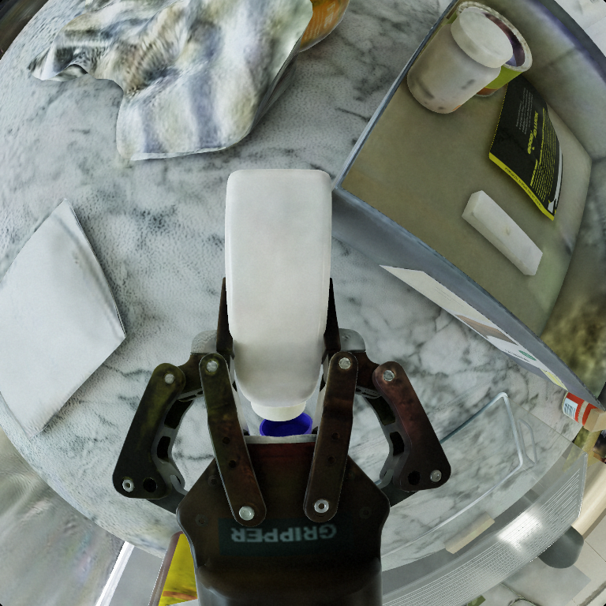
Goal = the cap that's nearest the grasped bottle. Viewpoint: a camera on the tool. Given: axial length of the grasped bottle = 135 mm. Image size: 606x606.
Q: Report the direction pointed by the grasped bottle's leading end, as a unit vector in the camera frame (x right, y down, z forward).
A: [-0.04, 0.91, 0.41]

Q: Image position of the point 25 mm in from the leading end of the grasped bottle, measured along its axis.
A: [278, 371]

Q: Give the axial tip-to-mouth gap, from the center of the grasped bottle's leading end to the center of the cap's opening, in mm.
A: 31.0

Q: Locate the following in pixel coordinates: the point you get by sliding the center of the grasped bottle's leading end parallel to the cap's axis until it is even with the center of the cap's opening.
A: [286, 438]

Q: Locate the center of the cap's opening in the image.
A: [285, 425]

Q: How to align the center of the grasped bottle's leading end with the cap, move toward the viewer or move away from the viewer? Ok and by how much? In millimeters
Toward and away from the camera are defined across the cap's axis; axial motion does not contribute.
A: 16.1 mm away

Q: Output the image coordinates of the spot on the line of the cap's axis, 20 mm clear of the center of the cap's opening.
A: [281, 402]

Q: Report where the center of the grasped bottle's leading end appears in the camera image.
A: [278, 401]

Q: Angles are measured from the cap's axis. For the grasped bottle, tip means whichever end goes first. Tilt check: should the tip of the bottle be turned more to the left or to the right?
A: right

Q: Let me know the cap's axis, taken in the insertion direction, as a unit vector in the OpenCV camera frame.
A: [0.14, 0.97, 0.22]

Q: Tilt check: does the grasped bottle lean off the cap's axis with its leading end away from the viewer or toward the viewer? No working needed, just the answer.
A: Away

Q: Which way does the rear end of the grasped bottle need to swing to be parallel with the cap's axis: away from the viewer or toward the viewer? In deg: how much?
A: 13° away
